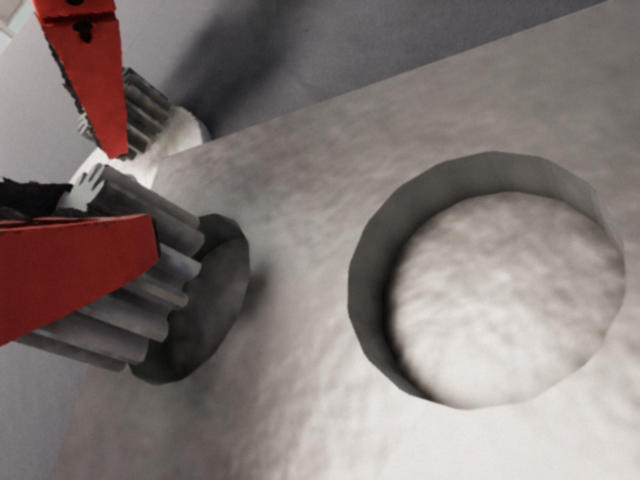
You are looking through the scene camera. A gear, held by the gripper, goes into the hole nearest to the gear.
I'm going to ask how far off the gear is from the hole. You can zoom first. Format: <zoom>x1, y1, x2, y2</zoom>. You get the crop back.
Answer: <zoom>40, 150, 370, 480</zoom>
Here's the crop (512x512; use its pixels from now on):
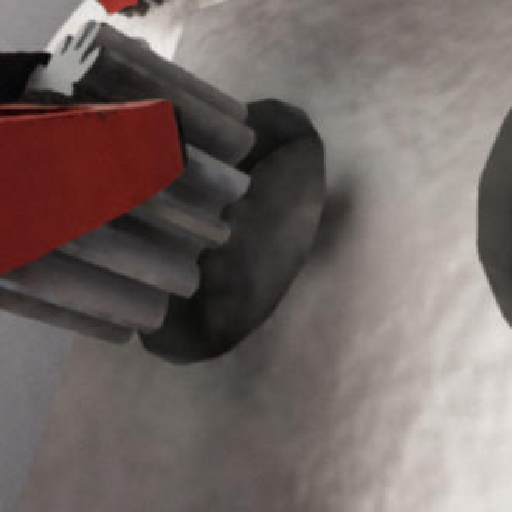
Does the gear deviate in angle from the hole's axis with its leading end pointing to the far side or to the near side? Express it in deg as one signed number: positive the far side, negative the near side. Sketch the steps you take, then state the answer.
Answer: If it were straight, the gear would be seen about 58° from end-on
It's seen about 67° from end-on
Its tail end leans 67 - 58 = 9° to the far side, so its leading end points to the near side
Answer: -9
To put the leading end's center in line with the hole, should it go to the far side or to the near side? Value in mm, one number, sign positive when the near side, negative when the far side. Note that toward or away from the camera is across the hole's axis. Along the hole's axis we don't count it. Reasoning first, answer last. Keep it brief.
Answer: Leading end at x=173, y=214, hole at x=219, y=222
Gap along the axis ≈ 7.4 mm
Pushed straight in, it lands at x=208, y=229
Its miss has a component of 6.4 px to the far side
Scale that way ≈ 3.48 px/mm
Offset = 6.4 / 3.48 = 1.8 mm
Answer: +1.8
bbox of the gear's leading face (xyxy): [97, 101, 257, 345]
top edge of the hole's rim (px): x=280, y=99
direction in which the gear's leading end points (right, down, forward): [0.65, 0.45, 0.61]
